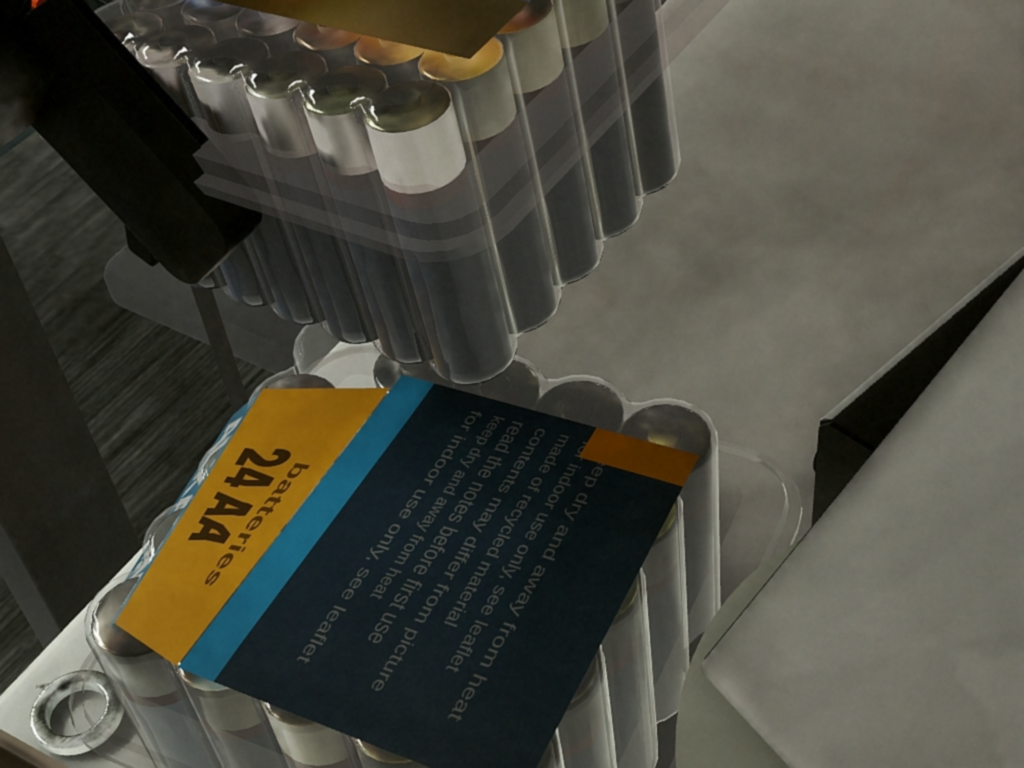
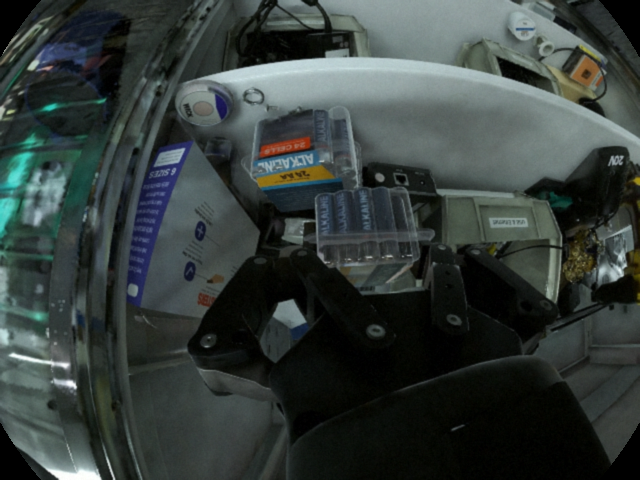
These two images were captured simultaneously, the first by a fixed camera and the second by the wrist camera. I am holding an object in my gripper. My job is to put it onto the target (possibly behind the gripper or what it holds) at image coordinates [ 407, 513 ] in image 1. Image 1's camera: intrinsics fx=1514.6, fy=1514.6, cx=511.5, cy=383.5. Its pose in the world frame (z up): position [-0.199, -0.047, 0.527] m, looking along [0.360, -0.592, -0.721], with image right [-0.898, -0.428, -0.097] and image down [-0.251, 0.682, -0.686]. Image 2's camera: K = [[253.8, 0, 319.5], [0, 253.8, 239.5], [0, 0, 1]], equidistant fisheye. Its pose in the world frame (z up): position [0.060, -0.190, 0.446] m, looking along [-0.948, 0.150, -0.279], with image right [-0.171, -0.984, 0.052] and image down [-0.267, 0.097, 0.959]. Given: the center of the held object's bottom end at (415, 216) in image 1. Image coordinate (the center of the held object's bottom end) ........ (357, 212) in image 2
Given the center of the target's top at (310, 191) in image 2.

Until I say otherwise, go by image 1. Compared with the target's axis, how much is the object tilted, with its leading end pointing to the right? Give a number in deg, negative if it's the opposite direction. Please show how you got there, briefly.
Leading end at (415, 216)
30 mm back along its center line: (366, 43)
If it were straight, that would be at (384, 46)
The difference has a component of 16.4 px to the left
At about 7.41 px/mm, that's 16.4 / 7.41 = 2.2 mm
Its tail end leans asin(2.2 / 30) = 4° that way, so its leading end points to the right
Answer: 4
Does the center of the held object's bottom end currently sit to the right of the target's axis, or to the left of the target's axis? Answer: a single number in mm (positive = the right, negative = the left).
10.1
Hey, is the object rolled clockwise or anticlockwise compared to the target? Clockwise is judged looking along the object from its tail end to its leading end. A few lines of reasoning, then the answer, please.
Across its leading end, its midline runs from (299, 331) to (518, 115)
Matched to the target, that would run from (324, 337) to (495, 111)
So it's rolled about 9° clockwise
Answer: Clockwise
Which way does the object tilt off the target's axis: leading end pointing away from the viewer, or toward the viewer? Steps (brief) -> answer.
Leading end at (415, 216)
30 mm back along its center line: (366, 43)
If it were straight, that would be at (384, 46)
The difference has a component of 6.7 px away from the viewer
At about 4.13 px/mm, that's 6.7 / 4.13 = 1.6 mm
Its tail end leans asin(1.6 / 30) = 3° that way, so its leading end points toward the viewer
Answer: Toward
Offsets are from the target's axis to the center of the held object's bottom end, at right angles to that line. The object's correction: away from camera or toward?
Toward the camera.
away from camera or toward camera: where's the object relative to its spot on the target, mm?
away from camera, 33.7 mm
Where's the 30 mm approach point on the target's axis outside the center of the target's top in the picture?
(373, 370)
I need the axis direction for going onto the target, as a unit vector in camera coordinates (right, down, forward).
[0.10, 0.69, 0.72]
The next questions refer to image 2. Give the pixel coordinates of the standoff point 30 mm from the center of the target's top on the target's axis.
(312, 228)
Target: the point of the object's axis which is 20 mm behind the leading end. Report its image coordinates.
(360, 240)
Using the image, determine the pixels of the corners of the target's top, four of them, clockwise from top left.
(248, 175), (355, 159), (359, 204), (280, 213)
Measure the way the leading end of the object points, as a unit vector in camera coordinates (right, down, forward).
[-0.04, -0.93, 0.37]
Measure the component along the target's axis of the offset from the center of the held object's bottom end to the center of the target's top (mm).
26.6
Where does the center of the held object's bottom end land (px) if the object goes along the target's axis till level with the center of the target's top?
(353, 178)
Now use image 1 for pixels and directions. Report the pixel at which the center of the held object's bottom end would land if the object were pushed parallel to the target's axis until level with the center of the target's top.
(439, 342)
